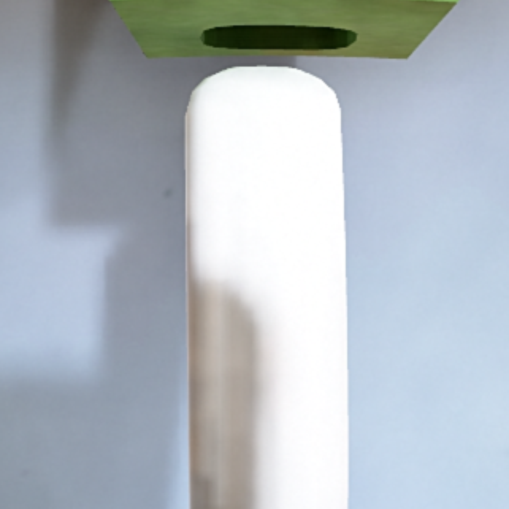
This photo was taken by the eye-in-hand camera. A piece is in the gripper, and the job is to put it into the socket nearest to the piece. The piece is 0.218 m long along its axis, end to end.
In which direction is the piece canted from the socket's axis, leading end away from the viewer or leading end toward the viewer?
away

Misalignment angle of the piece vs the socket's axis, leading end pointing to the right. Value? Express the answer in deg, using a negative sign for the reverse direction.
-1

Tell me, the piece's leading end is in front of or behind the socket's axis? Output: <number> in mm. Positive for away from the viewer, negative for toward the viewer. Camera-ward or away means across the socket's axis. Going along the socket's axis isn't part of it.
-1

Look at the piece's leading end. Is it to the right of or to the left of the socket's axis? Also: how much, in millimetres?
2 mm left

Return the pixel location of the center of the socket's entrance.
(278, 38)

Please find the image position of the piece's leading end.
(261, 70)

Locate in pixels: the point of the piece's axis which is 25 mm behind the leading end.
(265, 254)

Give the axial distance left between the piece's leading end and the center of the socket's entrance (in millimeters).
5

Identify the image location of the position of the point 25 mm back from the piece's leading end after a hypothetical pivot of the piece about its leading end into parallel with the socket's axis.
(262, 257)

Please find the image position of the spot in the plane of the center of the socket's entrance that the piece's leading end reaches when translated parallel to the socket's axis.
(261, 37)
